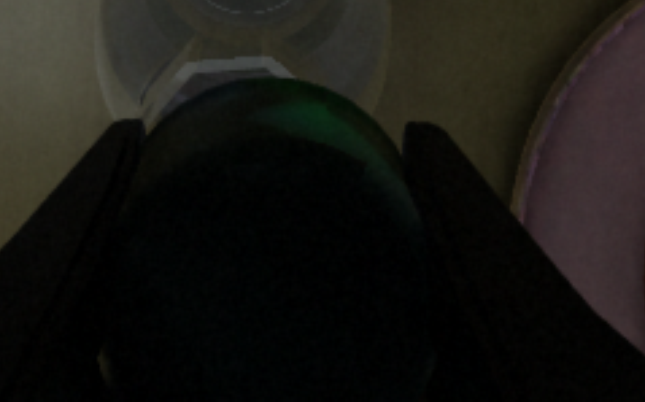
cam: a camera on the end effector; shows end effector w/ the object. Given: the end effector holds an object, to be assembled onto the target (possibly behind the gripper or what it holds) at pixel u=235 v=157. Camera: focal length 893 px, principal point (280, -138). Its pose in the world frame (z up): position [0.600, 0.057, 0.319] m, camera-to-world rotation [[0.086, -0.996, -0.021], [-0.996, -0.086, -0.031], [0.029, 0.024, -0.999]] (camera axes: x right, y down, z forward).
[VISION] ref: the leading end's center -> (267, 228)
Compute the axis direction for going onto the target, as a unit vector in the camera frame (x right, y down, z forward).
[-0.03, -0.02, 1.00]
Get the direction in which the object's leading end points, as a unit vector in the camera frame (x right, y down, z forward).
[-0.02, -0.01, 1.00]
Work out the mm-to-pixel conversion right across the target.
8.6
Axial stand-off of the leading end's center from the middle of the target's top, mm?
11.2 mm
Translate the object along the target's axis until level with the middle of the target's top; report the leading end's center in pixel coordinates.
(266, 186)
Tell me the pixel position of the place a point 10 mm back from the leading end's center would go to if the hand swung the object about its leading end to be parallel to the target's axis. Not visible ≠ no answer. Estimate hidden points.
(268, 275)
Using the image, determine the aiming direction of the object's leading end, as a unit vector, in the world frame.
[-0.01, -0.01, -1.00]
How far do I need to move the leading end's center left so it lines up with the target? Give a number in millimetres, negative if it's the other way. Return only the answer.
3.6
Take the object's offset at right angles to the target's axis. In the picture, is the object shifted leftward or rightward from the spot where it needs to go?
It's shifted rightward.
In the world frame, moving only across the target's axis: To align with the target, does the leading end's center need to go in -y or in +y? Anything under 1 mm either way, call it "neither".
+y
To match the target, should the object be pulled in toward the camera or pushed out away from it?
Pulled in
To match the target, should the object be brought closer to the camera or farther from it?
Closer
